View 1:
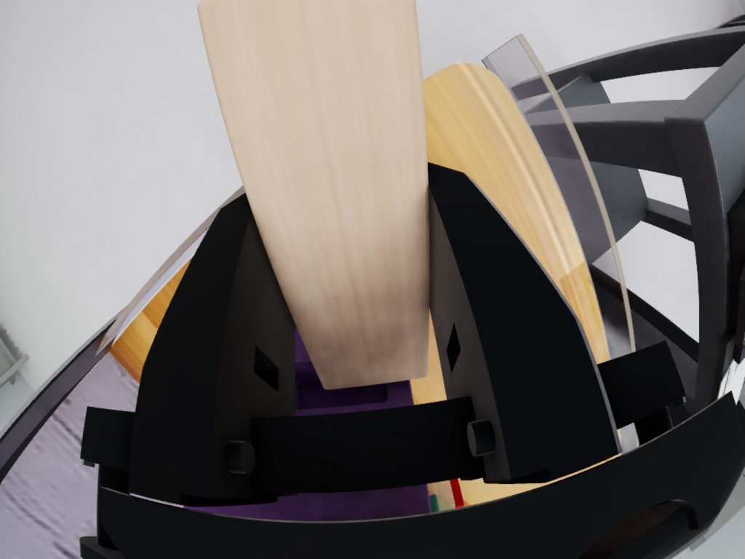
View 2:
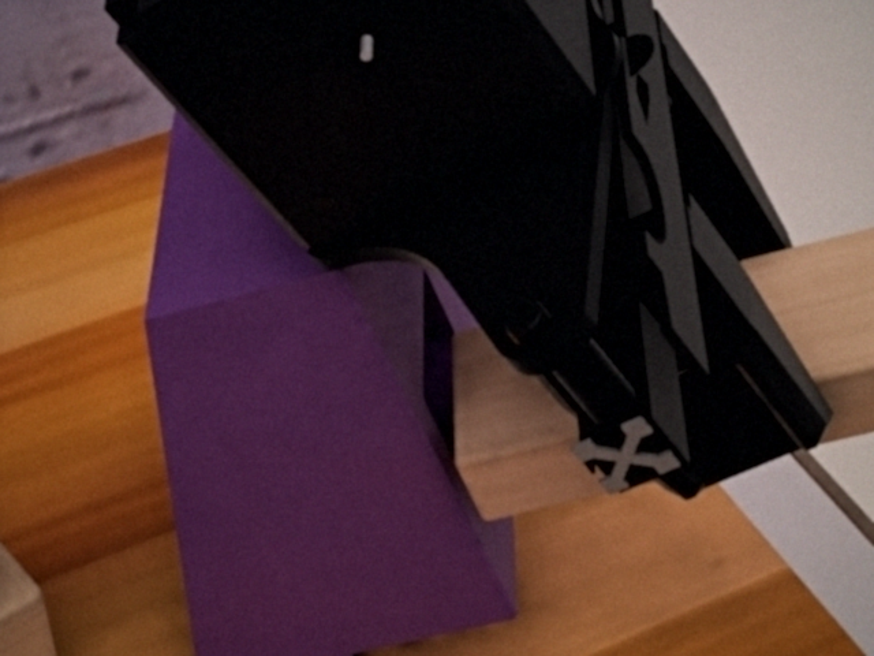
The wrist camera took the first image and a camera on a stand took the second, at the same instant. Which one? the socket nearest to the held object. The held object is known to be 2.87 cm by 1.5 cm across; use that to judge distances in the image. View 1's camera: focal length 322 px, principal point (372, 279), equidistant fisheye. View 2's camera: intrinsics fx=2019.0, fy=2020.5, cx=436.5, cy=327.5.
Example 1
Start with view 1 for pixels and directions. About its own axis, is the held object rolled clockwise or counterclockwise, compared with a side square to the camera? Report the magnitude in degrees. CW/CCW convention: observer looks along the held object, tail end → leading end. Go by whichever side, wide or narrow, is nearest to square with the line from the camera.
Clockwise, 5°
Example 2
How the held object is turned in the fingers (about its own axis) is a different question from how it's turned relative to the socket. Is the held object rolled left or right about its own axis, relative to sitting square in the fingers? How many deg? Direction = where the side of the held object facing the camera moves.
Right, 1°
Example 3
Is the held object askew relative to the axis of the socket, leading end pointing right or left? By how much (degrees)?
0°
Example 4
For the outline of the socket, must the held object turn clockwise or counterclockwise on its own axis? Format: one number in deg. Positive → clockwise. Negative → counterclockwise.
0
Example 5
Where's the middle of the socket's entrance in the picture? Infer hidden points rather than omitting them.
(333, 382)
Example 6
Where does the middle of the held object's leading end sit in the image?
(373, 363)
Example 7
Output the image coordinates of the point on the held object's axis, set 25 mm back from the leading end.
(361, 301)
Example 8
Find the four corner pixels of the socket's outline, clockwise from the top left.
(286, 363), (382, 353), (388, 401), (281, 410)
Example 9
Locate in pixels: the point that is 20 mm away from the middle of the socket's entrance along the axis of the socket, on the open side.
(317, 340)
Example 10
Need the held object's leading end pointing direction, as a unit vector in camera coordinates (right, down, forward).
[0.11, 0.75, 0.65]
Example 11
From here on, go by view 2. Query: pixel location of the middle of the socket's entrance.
(440, 364)
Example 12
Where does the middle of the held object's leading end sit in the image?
(466, 426)
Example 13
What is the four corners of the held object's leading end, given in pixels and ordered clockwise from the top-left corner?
(449, 330), (478, 392), (483, 525), (453, 463)
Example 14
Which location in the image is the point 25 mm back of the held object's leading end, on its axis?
(619, 389)
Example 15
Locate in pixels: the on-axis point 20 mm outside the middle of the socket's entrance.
(558, 335)
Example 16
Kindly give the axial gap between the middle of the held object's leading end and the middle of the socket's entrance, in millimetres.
3.4 mm
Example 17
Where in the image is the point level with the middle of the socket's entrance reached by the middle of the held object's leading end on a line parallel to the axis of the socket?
(446, 431)
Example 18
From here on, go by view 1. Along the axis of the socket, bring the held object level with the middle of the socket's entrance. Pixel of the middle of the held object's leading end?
(374, 370)
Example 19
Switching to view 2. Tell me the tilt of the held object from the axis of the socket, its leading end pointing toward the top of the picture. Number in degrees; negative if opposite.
0
